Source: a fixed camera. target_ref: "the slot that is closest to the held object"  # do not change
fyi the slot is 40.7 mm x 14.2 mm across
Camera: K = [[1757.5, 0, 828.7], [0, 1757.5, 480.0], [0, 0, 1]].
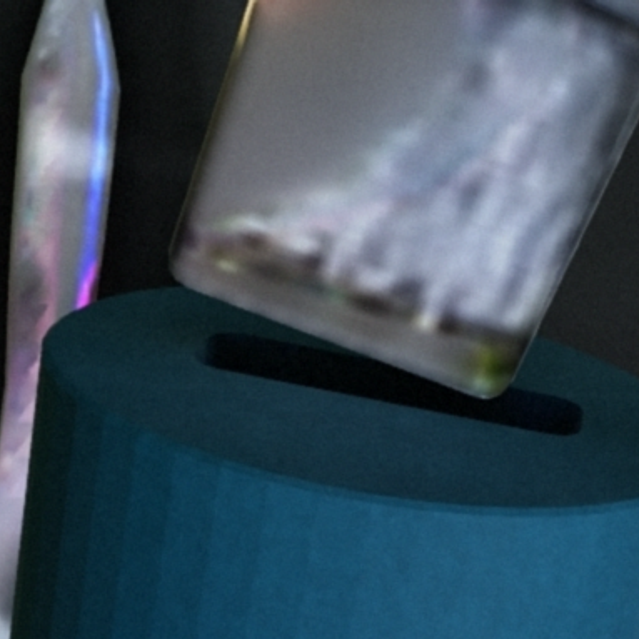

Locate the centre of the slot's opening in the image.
[395, 383]
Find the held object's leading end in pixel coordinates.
[338, 329]
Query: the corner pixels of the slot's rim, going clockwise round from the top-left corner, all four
[216, 328], [584, 401], [580, 440], [185, 362]
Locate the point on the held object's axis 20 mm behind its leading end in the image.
[401, 173]
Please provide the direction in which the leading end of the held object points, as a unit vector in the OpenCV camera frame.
[-0.45, 0.75, 0.48]
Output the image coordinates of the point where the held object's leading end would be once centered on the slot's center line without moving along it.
[402, 346]
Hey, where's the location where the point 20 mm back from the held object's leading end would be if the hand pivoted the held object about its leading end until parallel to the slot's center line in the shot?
[368, 146]
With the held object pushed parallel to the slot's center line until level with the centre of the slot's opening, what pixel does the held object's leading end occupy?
[332, 366]
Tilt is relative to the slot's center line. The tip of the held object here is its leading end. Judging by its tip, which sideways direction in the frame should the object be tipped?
Right
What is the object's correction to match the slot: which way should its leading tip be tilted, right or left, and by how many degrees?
Right, 10.5 degrees
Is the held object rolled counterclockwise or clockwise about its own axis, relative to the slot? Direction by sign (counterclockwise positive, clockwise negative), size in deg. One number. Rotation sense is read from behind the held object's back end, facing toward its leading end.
1.4
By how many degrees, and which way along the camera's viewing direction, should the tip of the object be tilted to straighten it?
15.8° toward the camera
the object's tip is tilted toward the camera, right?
no
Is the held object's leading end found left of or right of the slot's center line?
Left
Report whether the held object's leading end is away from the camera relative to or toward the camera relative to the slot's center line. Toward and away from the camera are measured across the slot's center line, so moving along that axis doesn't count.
Away
